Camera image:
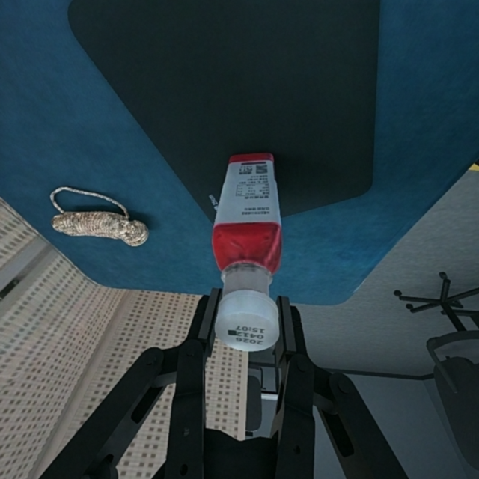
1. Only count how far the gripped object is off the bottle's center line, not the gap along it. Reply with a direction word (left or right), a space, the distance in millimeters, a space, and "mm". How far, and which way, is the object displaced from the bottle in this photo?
right 2.1 mm
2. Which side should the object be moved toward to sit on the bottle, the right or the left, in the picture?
left
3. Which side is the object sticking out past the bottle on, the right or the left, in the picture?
right
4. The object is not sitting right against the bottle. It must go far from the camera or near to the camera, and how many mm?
Far from the camera, by 2.5 mm.
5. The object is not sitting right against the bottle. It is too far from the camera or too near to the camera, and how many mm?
Too near to the camera, by 2.5 mm.
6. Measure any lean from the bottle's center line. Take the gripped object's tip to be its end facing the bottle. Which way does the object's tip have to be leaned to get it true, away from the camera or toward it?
Toward
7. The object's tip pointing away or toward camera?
away
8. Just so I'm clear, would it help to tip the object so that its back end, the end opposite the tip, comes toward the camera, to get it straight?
No
